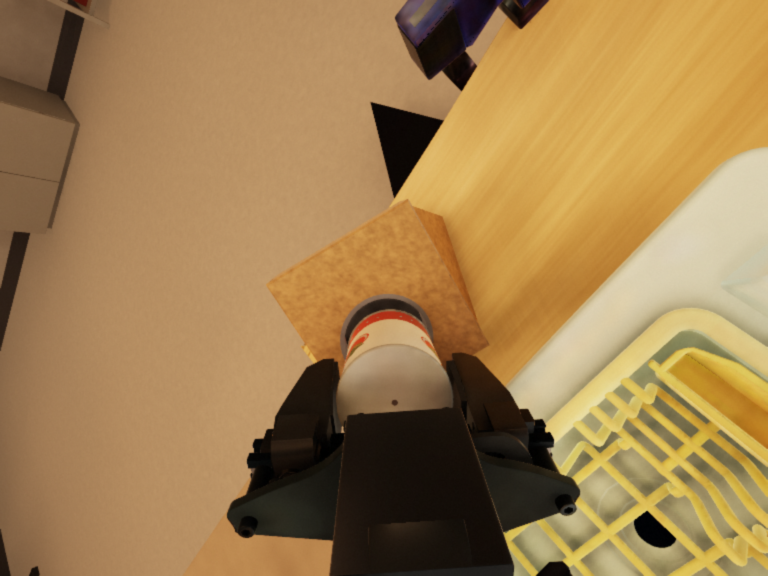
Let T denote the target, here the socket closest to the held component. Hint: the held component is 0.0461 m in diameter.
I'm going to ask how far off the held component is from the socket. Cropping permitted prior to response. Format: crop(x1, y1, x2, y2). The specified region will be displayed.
crop(270, 250, 430, 410)
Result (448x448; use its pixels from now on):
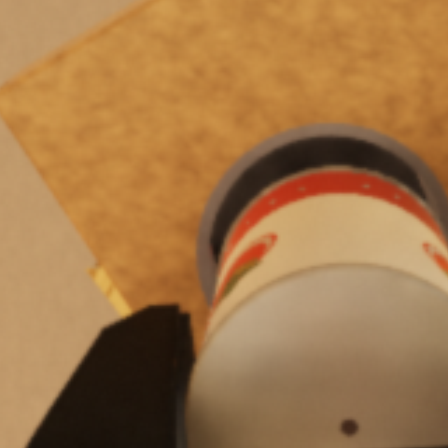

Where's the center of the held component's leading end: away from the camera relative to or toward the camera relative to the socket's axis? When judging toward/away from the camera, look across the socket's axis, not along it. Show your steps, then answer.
Leading end at [337, 282], socket at [328, 251]
Gap along the axis ≈ 9.9 mm
Pushed straight in, it lands at [331, 266]
Its miss has a component of 15.1 px away from the camera
Scale that way ≈ 4.76 px/mm
Offset = 15.1 / 4.76 = 3.2 mm
Answer: Away

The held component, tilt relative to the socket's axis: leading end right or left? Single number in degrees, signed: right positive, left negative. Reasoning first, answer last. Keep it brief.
Leading end at [337, 282]
50 mm back along its center line: [346, 397]
If it were straight, that would be at [374, 396]
The difference has a component of 26.2 px left
At about 6.81 px/mm, that's 26.2 / 6.81 = 3.8 mm
Its back end leans asin(3.8 / 50) = 4° that way, so its leading end points right
Answer: +4

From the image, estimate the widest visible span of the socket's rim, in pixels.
237 px

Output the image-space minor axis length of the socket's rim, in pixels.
224 px

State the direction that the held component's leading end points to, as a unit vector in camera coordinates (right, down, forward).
[-0.01, -0.18, 0.98]

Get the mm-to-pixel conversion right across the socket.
5.0

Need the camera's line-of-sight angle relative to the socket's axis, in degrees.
19 degrees

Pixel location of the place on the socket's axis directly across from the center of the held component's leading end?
[333, 267]
